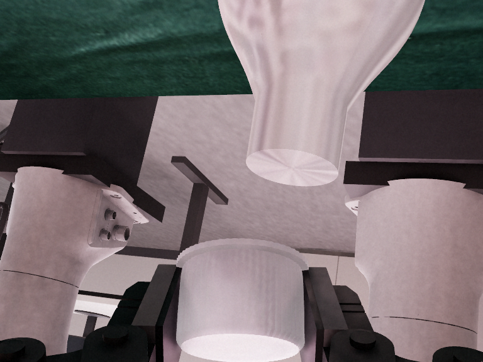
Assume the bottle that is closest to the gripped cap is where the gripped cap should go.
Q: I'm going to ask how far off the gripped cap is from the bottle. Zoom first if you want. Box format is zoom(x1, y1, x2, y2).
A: zoom(90, 62, 390, 362)
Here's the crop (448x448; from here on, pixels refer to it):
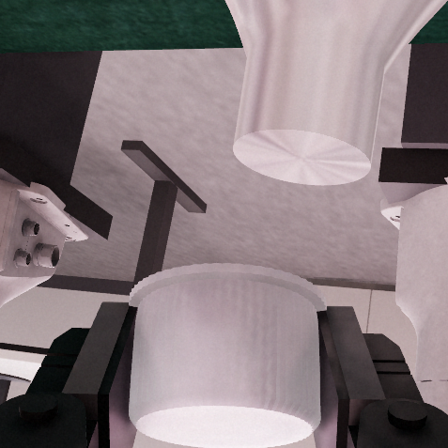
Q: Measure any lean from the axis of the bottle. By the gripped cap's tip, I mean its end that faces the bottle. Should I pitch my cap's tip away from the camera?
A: No.
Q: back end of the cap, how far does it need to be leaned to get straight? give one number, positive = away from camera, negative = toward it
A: +10°
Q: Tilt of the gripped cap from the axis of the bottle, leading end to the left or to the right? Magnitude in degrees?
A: 8° left
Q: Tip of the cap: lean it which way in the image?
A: Right
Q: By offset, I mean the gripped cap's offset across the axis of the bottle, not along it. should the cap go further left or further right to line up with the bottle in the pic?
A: further right
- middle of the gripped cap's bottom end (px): x=227, y=303
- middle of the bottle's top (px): x=301, y=160
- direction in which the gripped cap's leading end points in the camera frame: [0.03, -0.87, 0.50]
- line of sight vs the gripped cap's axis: 69°
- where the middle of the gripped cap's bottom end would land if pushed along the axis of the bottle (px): x=253, y=152
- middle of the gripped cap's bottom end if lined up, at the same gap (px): x=278, y=311
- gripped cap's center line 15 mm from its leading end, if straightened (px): x=213, y=388
